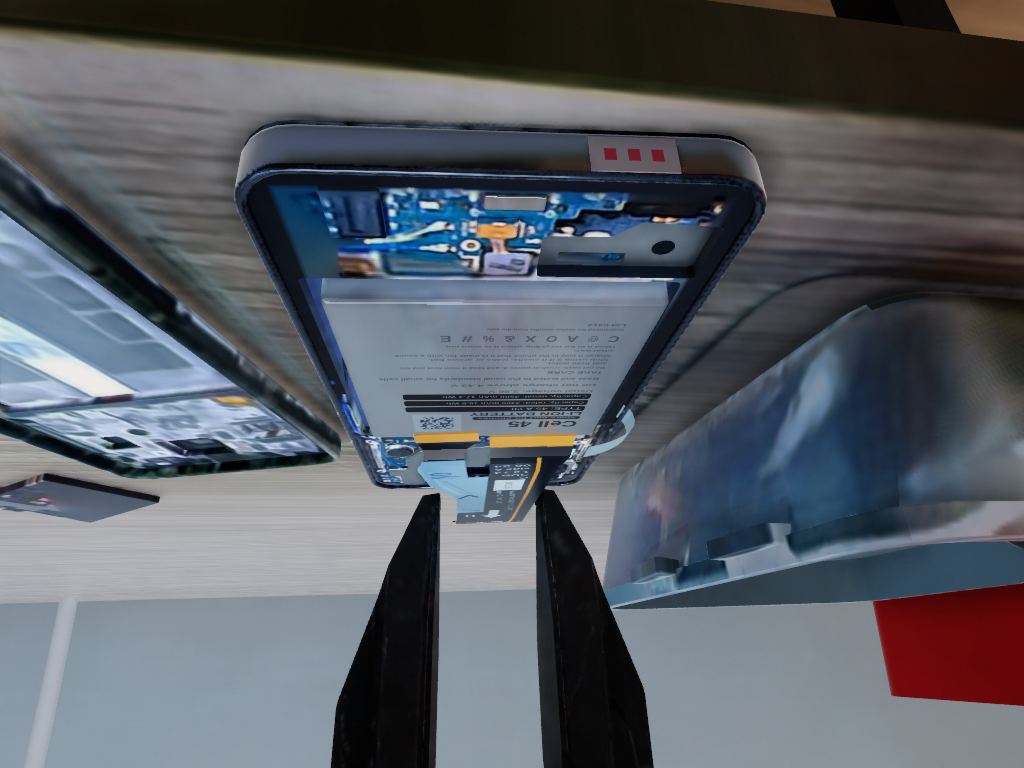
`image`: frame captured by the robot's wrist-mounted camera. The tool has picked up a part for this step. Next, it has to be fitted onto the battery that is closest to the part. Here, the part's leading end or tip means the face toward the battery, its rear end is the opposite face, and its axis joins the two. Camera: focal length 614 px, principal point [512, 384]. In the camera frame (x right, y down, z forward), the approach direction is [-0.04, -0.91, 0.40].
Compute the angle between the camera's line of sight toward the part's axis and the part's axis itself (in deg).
79°

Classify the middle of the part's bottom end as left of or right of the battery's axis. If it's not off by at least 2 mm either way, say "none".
none

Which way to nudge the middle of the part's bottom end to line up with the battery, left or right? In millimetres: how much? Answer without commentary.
Left, 0.5 mm

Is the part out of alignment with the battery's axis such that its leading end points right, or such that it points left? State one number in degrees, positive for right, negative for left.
0

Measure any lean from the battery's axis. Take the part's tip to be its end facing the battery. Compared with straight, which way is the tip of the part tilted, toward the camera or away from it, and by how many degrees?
Toward the camera, 3°

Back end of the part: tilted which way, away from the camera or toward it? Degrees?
Away from the camera, 3°

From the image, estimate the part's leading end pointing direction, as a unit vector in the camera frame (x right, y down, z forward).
[-0.04, -0.94, 0.35]

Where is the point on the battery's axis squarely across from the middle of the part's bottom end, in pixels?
[493, 482]

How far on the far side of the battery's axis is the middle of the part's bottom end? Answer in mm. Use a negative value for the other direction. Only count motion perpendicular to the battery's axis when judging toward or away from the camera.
6.6

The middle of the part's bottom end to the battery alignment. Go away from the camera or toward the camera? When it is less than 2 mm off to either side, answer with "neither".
Toward

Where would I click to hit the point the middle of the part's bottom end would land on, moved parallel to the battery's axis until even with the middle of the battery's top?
[493, 396]

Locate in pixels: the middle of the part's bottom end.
[495, 490]

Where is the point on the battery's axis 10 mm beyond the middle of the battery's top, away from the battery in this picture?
[491, 427]

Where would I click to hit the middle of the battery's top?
[490, 384]
